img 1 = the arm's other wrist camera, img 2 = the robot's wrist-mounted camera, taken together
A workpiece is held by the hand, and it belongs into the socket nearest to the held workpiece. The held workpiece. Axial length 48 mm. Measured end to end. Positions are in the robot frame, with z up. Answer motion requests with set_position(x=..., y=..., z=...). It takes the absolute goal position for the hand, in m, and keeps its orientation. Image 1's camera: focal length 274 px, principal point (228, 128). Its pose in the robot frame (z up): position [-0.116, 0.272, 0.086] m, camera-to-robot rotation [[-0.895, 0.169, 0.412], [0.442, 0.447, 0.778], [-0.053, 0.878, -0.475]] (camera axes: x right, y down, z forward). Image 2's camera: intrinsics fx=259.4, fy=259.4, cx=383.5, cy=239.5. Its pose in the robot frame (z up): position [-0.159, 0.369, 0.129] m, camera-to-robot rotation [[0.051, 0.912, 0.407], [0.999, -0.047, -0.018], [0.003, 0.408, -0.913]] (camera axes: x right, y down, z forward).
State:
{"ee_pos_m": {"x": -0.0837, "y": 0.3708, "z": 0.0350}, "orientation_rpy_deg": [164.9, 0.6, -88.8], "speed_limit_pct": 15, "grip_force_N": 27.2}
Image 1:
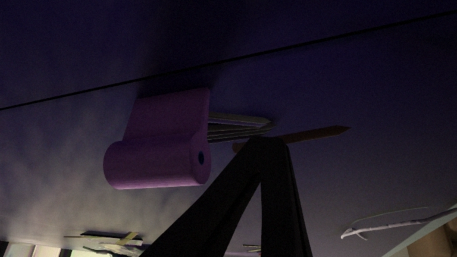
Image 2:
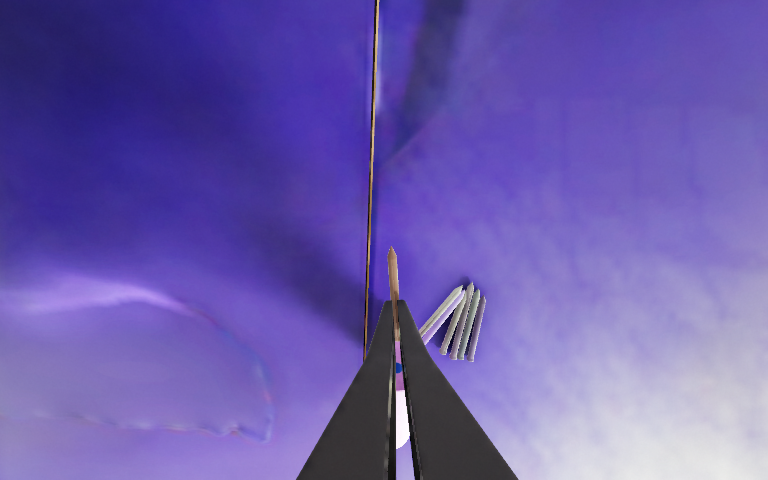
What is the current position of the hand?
{"x": -0.0837, "y": 0.3708, "z": 0.0350}
